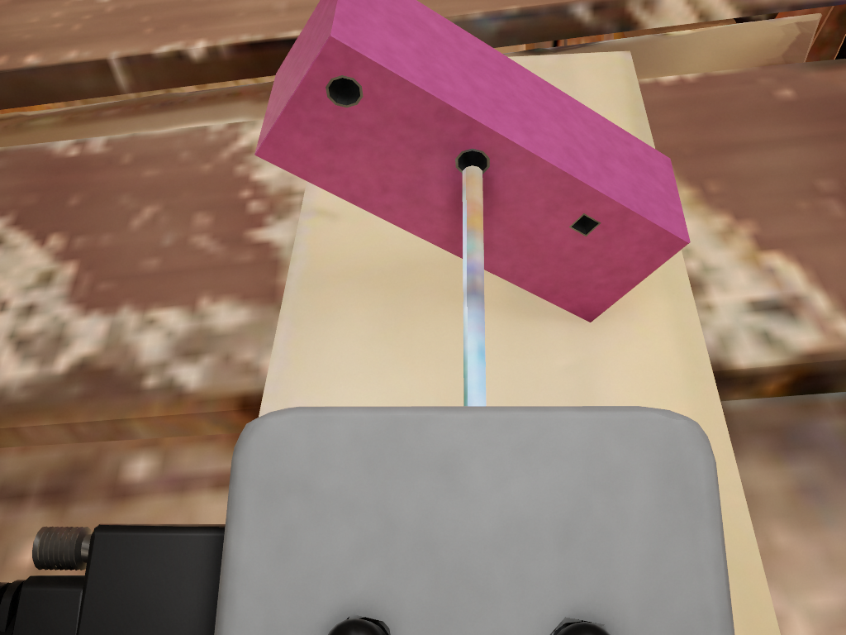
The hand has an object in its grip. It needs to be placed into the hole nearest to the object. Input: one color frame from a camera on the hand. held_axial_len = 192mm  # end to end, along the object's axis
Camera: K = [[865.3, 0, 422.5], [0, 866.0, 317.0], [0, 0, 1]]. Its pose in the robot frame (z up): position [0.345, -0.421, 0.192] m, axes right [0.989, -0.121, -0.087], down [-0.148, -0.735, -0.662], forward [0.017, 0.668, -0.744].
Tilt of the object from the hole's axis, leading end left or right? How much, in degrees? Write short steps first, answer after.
Leading end at (472, 169)
50 mm back along its center line: (473, 296)
If it were straight, that would be at (472, 284)
The difference has a component of 1.4 px right
At about 3.6 px/mm, that's 1.4 / 3.6 = 0.4 mm
Its back end leans asin(0.4 / 50) = 0° that way
Answer: 0°
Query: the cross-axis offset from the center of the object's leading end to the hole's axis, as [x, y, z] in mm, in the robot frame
[0.1, 0.0, 1.6]
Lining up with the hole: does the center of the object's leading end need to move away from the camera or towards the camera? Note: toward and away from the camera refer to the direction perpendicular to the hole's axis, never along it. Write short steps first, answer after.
Leading end at (472, 169), hole at (472, 162)
Gap along the axis ≈ 1.3 mm
Pushed straight in, it lands at (472, 166)
Its miss has a component of 4.1 px away from the camera
Scale that way ≈ 2.53 px/mm
Offset = 4.1 / 2.53 = 1.6 mm
Answer: Towards
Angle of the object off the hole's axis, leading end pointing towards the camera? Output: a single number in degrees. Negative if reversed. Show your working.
If it were straight, the object would be seen about 39° from end-on
It's seen about 45° from end-on
Its back end leans 45 - 39 = 6° away from the camera, so its leading end points towards the camera
Answer: 6
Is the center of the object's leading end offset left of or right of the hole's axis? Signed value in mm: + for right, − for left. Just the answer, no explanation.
-0.1
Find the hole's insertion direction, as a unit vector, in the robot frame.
[0.16, 0.99, 0.00]
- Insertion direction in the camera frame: [0.04, -0.75, 0.66]
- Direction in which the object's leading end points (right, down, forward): [0.03, -0.81, 0.58]
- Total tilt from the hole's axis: 6°
